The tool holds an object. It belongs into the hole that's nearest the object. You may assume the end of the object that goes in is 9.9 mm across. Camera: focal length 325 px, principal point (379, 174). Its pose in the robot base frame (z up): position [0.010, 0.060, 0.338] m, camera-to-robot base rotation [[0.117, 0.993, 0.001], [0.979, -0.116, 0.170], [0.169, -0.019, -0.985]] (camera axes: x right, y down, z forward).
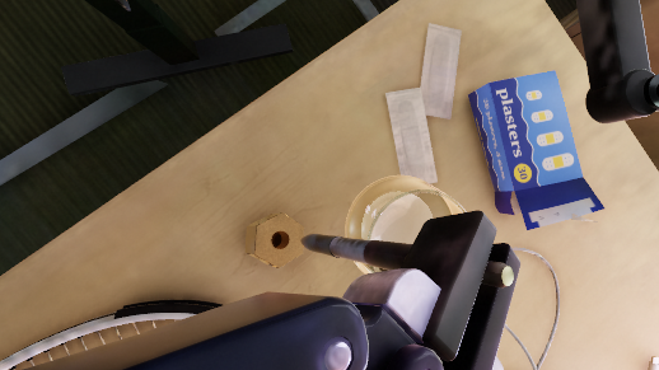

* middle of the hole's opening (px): (280, 239)
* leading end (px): (301, 240)
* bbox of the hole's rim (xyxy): [271, 231, 289, 249]
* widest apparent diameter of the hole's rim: 19 px
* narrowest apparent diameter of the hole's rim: 17 px
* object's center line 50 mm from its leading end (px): (338, 246)
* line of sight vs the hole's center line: 14 degrees
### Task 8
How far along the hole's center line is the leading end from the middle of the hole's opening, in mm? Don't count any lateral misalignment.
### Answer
Can't tell exactly when looking along the axis: roughly 51 to 78 mm. A look from the side would help.
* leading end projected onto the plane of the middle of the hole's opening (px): (275, 238)
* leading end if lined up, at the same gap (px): (307, 241)
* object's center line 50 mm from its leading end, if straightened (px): (334, 242)
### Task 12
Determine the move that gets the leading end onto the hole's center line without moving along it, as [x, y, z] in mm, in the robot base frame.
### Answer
[1.5, 3.3, -1.2]
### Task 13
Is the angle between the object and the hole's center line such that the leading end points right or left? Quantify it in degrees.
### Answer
left, 2 degrees
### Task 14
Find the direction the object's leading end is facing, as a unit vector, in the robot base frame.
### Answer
[0.05, -0.40, -0.91]
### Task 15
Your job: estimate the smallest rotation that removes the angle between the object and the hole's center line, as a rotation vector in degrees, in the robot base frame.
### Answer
[2, -2, 1]
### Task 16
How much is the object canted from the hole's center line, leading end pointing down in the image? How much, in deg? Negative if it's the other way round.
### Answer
-2
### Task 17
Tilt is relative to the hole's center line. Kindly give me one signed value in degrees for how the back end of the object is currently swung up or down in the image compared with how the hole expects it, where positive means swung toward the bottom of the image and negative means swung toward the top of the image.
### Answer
+2°
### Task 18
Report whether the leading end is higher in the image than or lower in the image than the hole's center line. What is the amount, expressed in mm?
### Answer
higher, 0.8 mm
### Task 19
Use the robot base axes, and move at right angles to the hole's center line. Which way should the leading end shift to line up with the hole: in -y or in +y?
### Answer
+y
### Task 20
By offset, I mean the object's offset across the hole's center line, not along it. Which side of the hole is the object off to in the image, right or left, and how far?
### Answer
Left, 3.8 mm
